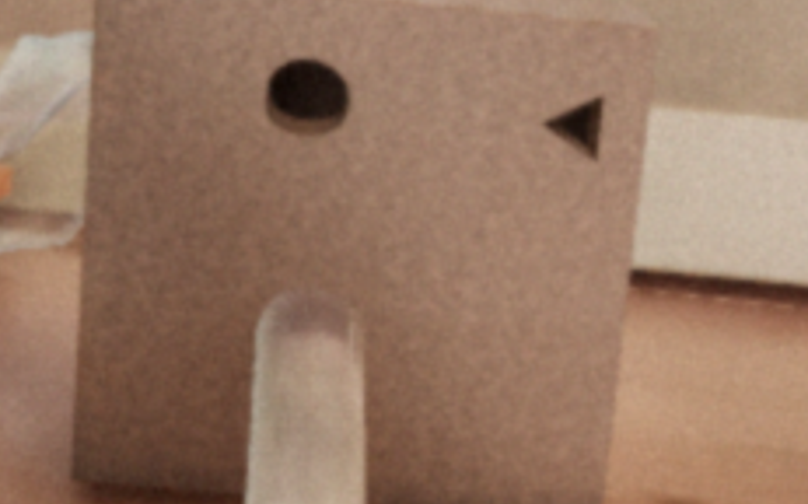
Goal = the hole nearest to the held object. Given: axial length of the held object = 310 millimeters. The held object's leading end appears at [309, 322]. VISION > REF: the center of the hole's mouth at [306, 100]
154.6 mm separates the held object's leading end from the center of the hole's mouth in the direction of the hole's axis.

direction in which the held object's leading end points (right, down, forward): [-0.06, -0.59, 0.81]
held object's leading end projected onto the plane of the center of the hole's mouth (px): [324, 128]

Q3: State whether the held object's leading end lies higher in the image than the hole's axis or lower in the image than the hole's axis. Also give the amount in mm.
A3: lower, 4.6 mm

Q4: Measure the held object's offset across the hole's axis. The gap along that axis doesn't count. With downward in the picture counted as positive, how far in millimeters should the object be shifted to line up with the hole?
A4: -4.6 mm

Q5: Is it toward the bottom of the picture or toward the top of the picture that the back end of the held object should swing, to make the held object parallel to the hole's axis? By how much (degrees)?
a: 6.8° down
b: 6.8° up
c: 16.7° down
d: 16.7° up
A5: d

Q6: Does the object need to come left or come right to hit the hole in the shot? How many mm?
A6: Left, 2.7 mm

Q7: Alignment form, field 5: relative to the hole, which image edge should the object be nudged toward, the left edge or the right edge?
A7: Left edge
